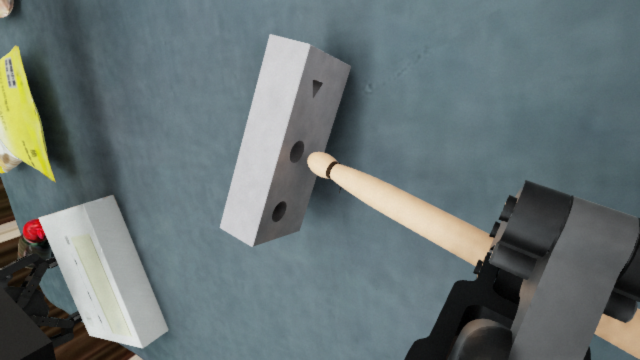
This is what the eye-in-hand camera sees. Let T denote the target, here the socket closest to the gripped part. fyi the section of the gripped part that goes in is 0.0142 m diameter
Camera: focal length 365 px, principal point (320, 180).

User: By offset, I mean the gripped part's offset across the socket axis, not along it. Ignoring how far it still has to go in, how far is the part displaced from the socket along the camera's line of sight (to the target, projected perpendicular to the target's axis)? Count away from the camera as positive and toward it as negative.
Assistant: -2.8 mm
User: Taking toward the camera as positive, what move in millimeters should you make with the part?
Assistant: -2.8 mm
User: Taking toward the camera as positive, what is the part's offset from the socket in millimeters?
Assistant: 2.8 mm
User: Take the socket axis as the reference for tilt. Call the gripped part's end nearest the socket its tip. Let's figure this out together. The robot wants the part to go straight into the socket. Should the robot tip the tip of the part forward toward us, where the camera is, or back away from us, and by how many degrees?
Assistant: Forward toward us, 10 degrees.
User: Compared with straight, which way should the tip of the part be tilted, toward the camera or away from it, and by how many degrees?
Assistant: Toward the camera, 10°
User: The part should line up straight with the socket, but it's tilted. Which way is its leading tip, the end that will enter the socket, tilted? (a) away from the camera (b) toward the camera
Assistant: a
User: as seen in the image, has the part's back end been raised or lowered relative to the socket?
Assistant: it's been lowered.
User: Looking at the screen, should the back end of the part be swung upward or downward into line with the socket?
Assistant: upward
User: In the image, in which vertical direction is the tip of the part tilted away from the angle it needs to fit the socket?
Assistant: Up
